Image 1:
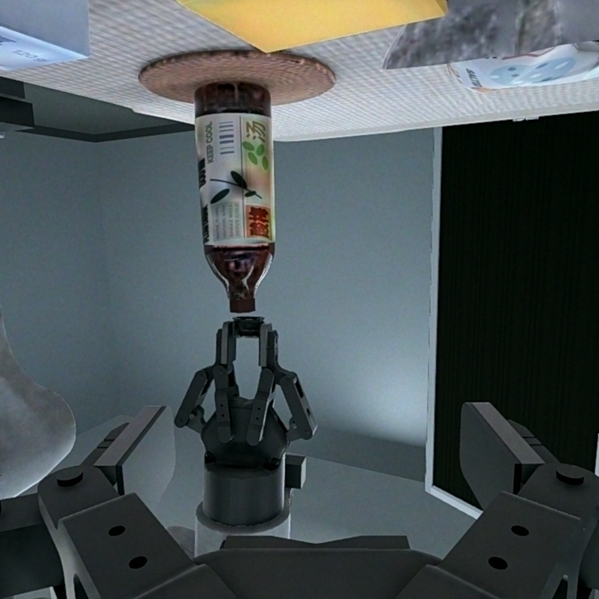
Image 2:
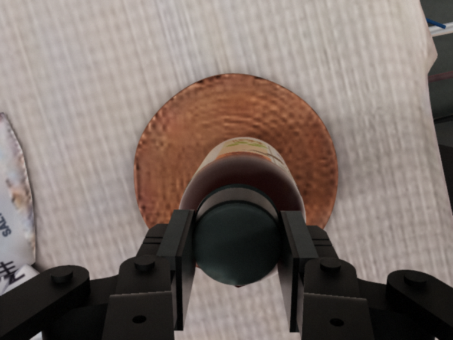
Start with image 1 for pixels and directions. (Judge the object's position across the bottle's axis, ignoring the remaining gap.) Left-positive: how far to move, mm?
5.1 mm
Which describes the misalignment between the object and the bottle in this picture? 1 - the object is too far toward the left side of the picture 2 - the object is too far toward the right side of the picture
2
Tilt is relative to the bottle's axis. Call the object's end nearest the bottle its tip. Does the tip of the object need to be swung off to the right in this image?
No.
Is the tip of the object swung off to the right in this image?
Yes.
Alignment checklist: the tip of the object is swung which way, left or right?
right
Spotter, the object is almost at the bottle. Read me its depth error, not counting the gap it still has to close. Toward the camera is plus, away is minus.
-13.8 mm
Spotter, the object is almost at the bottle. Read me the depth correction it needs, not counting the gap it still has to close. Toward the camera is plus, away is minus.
+13.8 mm
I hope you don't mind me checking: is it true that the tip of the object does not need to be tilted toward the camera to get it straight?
No
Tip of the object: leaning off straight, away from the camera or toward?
Away
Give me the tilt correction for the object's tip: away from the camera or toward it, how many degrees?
Toward the camera, 6°
